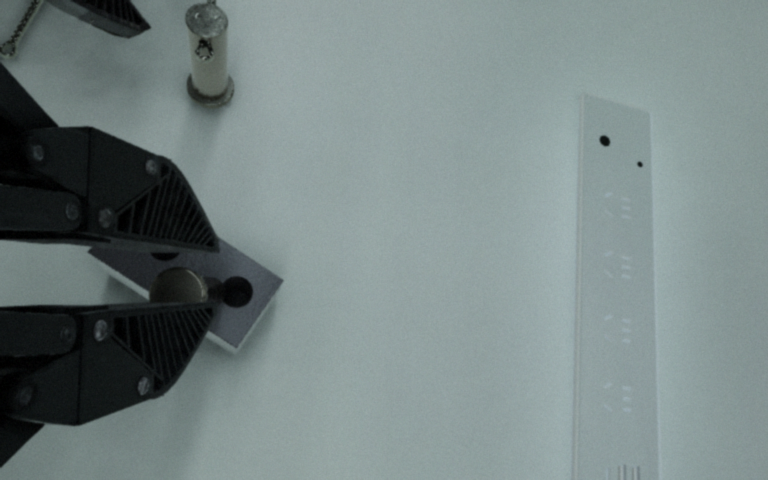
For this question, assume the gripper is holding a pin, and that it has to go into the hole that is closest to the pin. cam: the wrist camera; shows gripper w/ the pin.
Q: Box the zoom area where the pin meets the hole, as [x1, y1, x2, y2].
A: [120, 190, 280, 350]
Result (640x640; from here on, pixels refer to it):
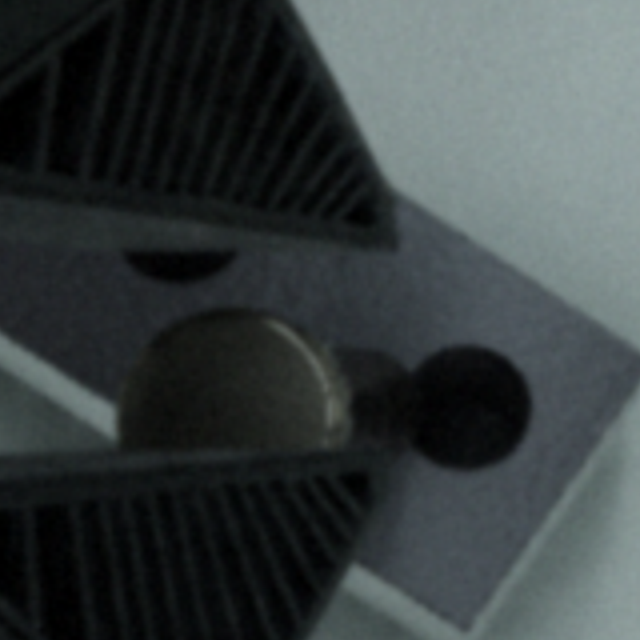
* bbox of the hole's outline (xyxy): [400, 345, 531, 470]

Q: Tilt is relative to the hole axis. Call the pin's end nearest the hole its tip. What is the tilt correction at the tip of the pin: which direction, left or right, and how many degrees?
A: Left, 7°

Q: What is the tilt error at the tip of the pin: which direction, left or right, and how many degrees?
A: Right, 7°
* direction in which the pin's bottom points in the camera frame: [-0.14, 0.09, 0.99]
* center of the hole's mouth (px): x=466, y=407
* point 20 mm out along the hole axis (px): x=469, y=374

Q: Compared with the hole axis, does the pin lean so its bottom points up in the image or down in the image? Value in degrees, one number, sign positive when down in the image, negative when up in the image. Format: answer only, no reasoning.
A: -11
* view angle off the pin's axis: 9°
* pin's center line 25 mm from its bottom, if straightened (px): x=351, y=367
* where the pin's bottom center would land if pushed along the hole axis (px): x=360, y=417
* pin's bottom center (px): x=359, y=410

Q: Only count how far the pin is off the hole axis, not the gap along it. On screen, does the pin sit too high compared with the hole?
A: No
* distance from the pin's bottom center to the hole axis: 11.6 mm
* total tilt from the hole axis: 13°
